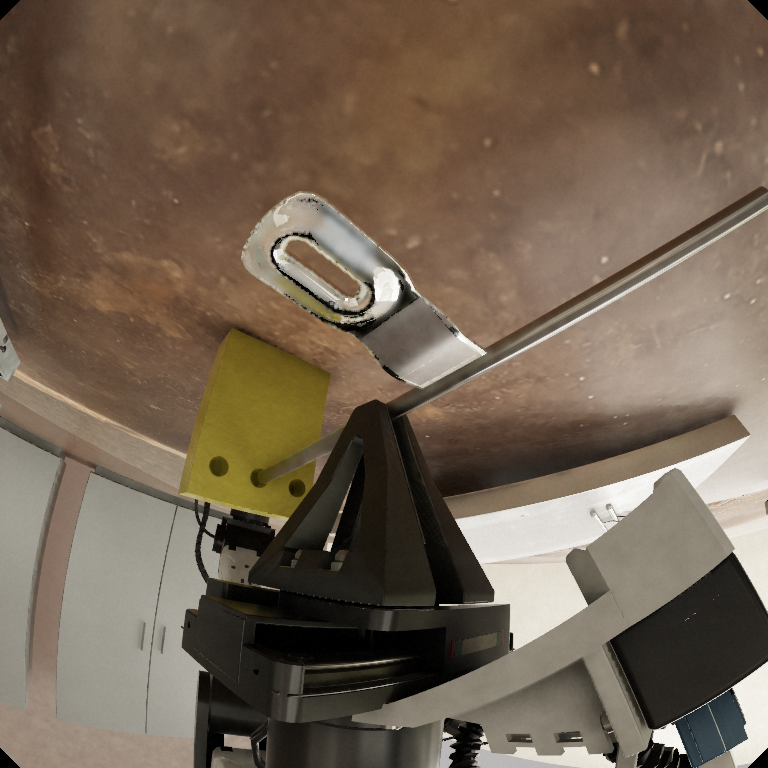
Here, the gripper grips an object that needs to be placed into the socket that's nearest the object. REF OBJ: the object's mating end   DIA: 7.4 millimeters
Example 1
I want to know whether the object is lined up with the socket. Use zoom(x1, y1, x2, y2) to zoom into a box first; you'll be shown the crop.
zoom(200, 430, 300, 530)
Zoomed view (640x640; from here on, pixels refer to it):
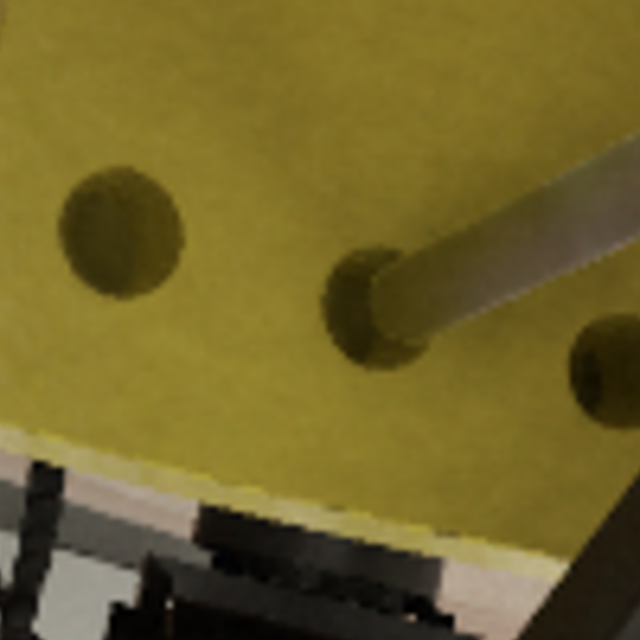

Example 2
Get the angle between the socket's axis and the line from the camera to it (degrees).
22°

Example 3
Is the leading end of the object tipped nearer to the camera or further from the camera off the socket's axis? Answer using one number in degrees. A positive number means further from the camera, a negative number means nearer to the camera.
-11

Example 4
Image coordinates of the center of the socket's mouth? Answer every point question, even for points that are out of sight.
(380, 308)

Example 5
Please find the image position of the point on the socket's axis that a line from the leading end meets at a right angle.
(400, 304)

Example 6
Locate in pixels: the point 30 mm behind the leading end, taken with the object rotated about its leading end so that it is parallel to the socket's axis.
(540, 276)

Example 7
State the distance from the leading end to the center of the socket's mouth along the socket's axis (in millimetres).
4.8 mm

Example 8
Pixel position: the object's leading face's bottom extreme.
(411, 346)

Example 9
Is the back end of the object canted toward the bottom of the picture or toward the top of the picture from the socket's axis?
up

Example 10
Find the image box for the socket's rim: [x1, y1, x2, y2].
[322, 246, 438, 371]

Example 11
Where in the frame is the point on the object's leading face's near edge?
(364, 312)

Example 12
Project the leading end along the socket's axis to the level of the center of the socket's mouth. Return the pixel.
(379, 310)
